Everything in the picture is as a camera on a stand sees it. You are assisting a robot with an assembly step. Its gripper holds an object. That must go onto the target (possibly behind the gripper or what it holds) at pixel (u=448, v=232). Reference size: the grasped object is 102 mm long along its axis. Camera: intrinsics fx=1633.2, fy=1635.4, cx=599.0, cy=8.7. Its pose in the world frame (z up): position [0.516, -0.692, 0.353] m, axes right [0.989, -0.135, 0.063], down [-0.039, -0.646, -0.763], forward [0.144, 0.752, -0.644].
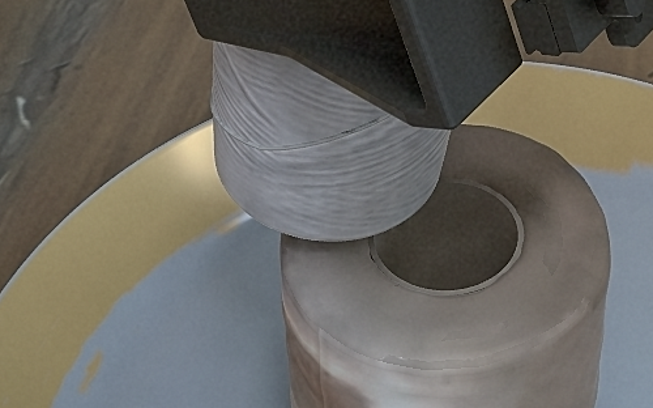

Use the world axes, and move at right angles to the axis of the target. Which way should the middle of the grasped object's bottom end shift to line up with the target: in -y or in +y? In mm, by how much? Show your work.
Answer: Move right ≈ 25.4 mm, along [1.00, -0.02, 0.00]
Move away from the camera ≈ -15.8 mm, along [0.02, 1.00, 0.00]
y: 25.4 × -0.02 + -15.8 × 1.0 = -16.3 mm
Answer: 16.3 mm -y
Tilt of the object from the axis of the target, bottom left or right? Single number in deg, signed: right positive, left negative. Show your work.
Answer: Bottom at (328, 163)
20 mm back along its center line: (335, 98)
If it were straight, that would be at (324, 96)
The difference has a component of 11.4 px right
At about 4.82 px/mm, that's 11.4 / 4.82 = 2.4 mm
Its upper end leans asin(2.4 / 20) = 7° that way, so its bottom points left
Answer: -7
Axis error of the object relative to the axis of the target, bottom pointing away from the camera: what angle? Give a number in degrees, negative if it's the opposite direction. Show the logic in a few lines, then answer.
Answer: If it were straight, the object would be seen about 45° from end-on
It's seen about 43° from end-on
Its upper end leans 45 - 43 = 2° towards the camera, so its bottom points away from the camera
Answer: 2
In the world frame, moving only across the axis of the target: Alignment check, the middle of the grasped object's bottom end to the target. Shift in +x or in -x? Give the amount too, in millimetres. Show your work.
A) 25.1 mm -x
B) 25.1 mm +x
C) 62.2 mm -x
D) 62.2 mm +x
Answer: Move right ≈ 25.4 mm, along [1.00, -0.02, 0.00]
Move away from the camera ≈ -15.8 mm, along [0.02, 1.00, 0.00]
x: 25.4 × 1.0 + -15.8 × 0.02 = 25.1 mm
Answer: B
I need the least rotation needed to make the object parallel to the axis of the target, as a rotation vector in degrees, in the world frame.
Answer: [-2, -7, 0]
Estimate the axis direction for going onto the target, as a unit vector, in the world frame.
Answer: [0.00, 0.00, -1.00]
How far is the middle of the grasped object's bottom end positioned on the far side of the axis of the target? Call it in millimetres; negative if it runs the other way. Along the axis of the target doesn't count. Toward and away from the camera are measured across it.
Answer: 15.8
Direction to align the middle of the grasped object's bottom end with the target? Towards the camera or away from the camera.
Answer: Towards
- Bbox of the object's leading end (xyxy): [218, 87, 434, 245]
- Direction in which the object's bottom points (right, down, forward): [-0.18, 0.74, 0.64]
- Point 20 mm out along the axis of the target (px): (448, 167)
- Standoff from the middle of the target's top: 6.5 mm
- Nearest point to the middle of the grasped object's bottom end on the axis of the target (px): (448, 211)
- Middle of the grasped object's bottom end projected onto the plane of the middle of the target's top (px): (329, 183)
